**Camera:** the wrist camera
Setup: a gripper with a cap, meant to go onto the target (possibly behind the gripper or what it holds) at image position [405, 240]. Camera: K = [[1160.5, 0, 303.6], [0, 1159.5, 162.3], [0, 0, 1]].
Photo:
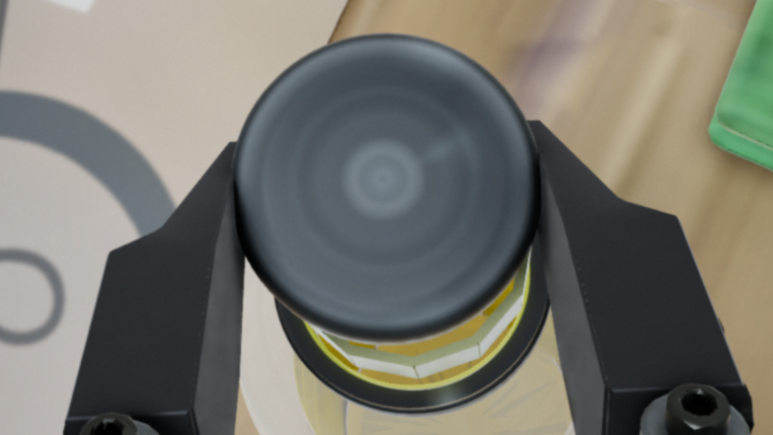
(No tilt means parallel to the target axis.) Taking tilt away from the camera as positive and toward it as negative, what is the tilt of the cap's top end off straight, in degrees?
-10°
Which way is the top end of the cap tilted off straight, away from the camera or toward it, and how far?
Toward the camera, 10 degrees
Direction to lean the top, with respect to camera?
Away from the camera.
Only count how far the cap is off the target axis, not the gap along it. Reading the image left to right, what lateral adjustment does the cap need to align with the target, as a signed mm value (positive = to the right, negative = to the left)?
+0.7 mm
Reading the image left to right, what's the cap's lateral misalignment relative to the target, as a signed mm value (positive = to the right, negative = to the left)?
-0.7 mm
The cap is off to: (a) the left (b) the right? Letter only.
a
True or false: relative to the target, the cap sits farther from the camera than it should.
True
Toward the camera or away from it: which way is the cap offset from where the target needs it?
Away
